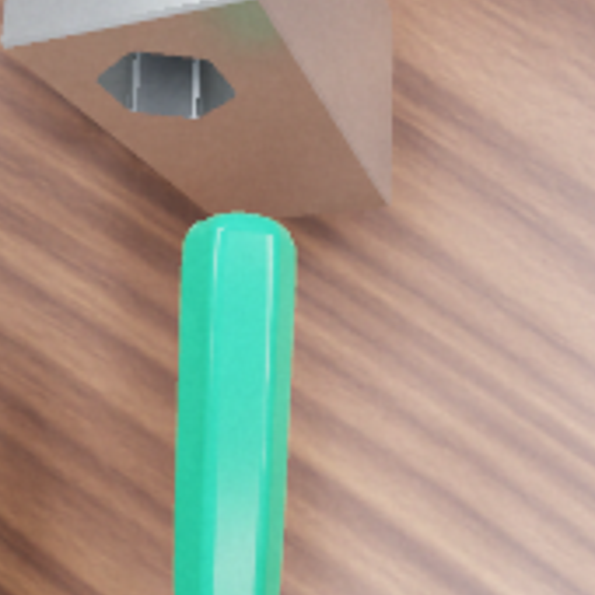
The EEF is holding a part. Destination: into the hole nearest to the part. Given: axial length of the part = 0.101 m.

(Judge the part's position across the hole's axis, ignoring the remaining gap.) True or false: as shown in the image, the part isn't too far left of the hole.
True
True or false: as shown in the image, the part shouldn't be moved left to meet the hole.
False
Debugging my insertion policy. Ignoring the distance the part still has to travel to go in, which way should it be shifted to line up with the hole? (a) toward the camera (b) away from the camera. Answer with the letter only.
a
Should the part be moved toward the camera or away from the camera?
toward the camera
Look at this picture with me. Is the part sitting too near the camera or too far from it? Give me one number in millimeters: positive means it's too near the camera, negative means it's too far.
-1.8 mm
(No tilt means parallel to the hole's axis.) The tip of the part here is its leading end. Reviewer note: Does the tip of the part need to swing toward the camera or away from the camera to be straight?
The tip needs to swing 3° away from the camera.
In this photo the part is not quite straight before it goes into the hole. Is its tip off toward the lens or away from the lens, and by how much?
Toward the lens, 3°
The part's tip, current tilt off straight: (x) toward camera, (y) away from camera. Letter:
x
